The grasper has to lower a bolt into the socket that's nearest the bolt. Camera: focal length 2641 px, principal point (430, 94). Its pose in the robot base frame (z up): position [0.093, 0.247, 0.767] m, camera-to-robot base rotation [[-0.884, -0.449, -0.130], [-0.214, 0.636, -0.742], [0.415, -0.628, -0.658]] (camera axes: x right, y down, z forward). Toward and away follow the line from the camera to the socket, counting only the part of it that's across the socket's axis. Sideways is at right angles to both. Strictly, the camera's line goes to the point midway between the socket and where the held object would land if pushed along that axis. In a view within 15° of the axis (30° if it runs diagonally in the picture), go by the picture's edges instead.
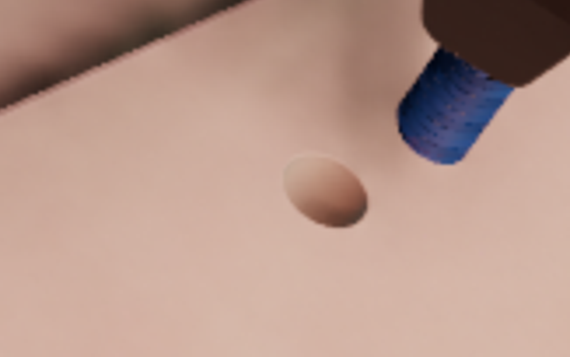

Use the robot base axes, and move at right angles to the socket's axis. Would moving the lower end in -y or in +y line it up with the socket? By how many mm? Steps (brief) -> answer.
Move right ≈ -5.4 mm, along [-0.99, 0.17, 0.00]
Move away from the camera ≈ 0.3 mm, along [-0.17, -0.99, 0.00]
y: -5.4 × 0.17 + 0.3 × -0.99 = -1.2 mm
Final answer: 1.2 mm -y
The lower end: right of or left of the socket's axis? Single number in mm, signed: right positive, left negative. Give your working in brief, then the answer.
Lower end at (431, 130), socket at (326, 190)
Gap along the axis ≈ 14.6 mm
Pushed straight in, it lands at (370, 221)
Its miss has a component of 54.5 px right
Scale that way ≈ 10.04 px/mm
Offset = 54.5 / 10.04 = 5.4 mm
Final answer: 5.4
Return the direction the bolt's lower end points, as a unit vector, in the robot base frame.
[0.02, -0.02, -1.00]
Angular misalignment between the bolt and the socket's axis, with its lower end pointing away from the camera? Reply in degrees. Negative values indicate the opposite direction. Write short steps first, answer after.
If it were straight, the bolt would be seen about 48° from end-on
It's seen about 47° from end-on
Its top leans 48 - 47 = 1° towards the camera, so its lower end points away from the camera
Final answer: 1
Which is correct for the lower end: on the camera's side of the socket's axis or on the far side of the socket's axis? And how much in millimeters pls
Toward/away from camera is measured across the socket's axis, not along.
0.3 mm to the camera's side
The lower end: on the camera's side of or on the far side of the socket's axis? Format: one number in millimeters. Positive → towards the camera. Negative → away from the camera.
0.3
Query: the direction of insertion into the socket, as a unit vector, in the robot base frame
[0.00, 0.00, -1.00]
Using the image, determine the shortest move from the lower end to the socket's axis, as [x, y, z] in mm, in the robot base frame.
[5.3, -1.2, 0.0]
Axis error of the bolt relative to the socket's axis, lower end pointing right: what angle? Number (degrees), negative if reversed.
-1
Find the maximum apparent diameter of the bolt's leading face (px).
85
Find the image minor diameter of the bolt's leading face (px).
57
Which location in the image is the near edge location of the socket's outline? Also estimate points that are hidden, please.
(308, 216)
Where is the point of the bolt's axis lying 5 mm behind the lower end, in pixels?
(454, 98)
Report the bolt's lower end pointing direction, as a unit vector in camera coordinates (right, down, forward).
[-0.43, 0.61, 0.67]
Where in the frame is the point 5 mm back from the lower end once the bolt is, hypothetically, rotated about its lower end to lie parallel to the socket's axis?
(453, 97)
